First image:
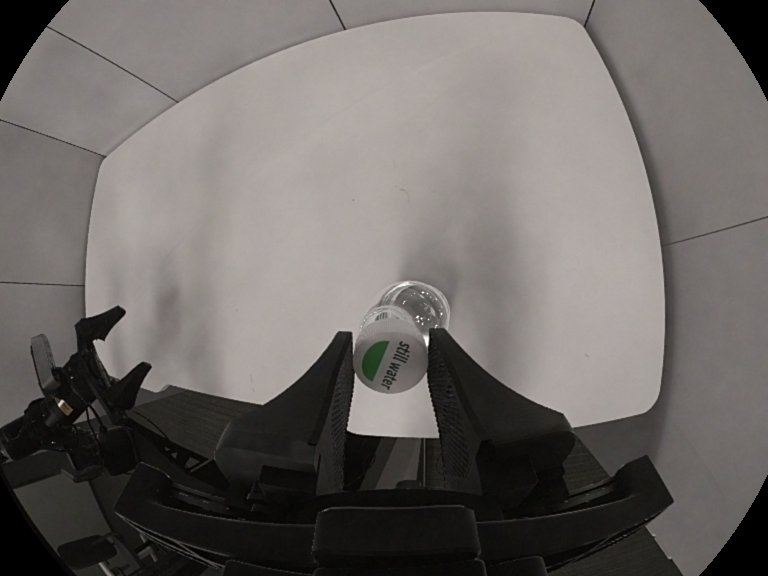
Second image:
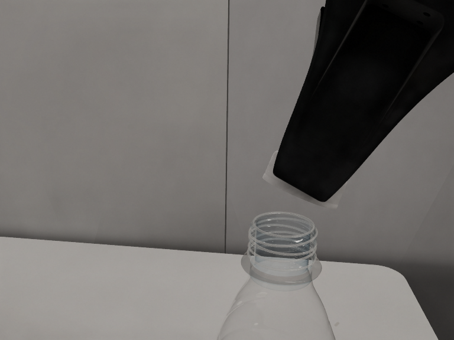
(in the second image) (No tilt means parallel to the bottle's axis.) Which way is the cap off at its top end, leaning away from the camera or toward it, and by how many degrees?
Away from the camera, 12°
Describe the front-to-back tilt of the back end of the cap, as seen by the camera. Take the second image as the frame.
Leaning away from the camera
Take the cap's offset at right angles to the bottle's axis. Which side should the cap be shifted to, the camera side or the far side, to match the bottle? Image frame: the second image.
The camera side, 5.8 mm.
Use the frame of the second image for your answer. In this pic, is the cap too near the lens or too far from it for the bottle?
Too far
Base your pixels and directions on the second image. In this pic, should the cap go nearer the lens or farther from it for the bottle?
Nearer
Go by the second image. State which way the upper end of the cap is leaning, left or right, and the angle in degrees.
Right, 19 degrees
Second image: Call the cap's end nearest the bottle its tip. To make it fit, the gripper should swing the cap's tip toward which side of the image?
Right
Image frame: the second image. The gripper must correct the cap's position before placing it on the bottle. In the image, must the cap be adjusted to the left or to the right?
To the left
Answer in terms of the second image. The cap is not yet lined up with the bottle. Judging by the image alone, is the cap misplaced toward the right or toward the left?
Toward the right
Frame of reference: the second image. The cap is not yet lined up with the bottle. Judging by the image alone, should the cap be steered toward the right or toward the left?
Toward the left
